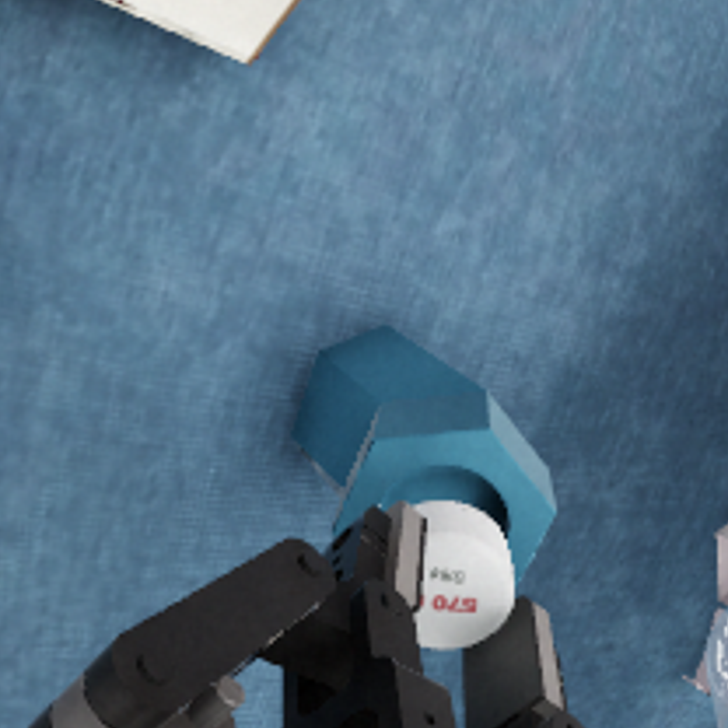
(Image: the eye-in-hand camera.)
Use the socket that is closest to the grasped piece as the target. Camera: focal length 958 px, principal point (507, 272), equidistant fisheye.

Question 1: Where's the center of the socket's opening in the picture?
(443, 524)
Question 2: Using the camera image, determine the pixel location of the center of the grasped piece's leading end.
(442, 558)
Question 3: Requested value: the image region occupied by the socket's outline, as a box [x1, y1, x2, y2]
[377, 465, 509, 580]
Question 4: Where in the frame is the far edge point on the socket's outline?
(440, 581)
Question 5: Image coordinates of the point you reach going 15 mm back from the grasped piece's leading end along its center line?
(442, 592)
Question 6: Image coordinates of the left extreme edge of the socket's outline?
(376, 521)
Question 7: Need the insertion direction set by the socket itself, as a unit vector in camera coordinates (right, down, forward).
[-0.04, -0.22, 0.97]
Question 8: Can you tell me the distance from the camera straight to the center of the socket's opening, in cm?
25.3 cm
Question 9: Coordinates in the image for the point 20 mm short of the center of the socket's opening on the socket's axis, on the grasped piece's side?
(441, 563)
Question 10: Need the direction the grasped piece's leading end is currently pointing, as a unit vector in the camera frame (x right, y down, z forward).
[-0.06, -0.25, 0.97]
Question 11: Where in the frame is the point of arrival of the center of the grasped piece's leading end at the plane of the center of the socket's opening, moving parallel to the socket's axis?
(443, 518)
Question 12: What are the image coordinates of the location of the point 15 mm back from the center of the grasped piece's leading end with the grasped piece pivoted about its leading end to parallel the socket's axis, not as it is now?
(440, 590)
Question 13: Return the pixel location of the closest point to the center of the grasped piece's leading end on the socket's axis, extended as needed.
(441, 564)
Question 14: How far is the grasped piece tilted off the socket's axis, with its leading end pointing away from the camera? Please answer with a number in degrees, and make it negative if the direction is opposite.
-1.7
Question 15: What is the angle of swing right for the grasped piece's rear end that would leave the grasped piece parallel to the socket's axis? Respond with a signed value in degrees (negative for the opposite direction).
-1.1
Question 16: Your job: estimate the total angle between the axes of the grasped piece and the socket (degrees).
2.0 degrees
